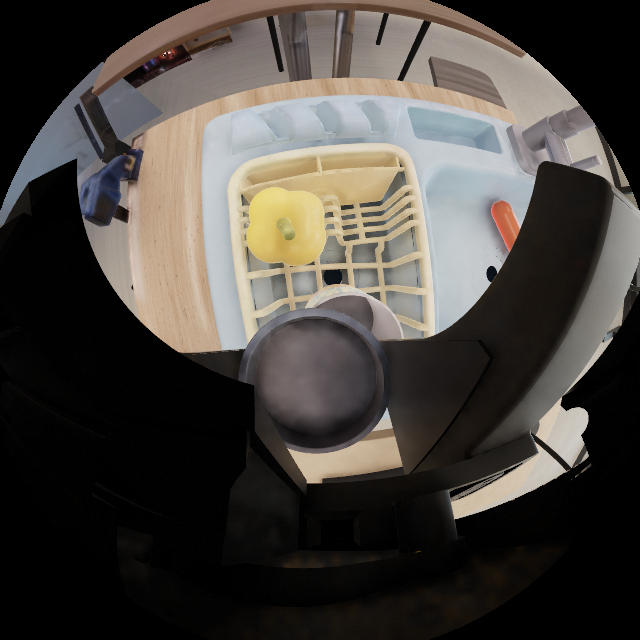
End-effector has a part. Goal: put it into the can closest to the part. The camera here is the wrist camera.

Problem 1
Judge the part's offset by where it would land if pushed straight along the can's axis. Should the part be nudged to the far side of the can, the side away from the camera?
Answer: No
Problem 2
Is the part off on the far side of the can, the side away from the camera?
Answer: Yes
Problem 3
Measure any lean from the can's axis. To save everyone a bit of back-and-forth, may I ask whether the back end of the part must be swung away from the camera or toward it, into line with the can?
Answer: Away
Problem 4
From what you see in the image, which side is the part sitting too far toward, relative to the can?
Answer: The left
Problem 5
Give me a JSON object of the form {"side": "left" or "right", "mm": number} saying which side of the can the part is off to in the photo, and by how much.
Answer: {"side": "left", "mm": 19}
